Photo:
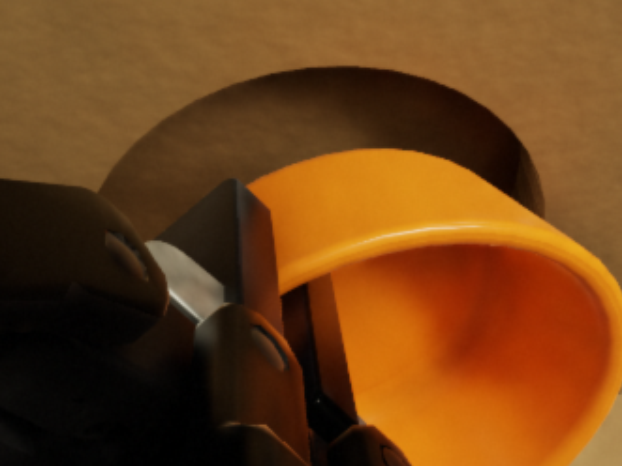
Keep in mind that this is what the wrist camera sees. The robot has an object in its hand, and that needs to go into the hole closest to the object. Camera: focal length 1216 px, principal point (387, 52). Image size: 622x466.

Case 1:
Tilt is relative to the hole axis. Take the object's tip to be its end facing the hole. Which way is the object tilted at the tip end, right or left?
Left
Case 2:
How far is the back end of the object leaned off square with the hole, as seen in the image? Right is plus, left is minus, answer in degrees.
10°
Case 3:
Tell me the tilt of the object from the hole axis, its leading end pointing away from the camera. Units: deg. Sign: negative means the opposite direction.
-1
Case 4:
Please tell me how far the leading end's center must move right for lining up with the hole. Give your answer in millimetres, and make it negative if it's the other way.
-0.3
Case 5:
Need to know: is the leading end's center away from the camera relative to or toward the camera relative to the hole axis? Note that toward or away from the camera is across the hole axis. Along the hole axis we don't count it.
away
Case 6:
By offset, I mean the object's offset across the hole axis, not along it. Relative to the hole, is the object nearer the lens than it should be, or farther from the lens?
Farther
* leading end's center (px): (328, 291)
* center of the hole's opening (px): (320, 249)
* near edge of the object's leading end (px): (307, 151)
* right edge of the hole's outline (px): (545, 213)
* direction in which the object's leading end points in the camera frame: [-0.33, -0.57, 0.75]
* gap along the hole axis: 6.2 mm
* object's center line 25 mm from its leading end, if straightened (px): (348, 425)
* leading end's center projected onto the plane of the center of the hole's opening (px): (323, 262)
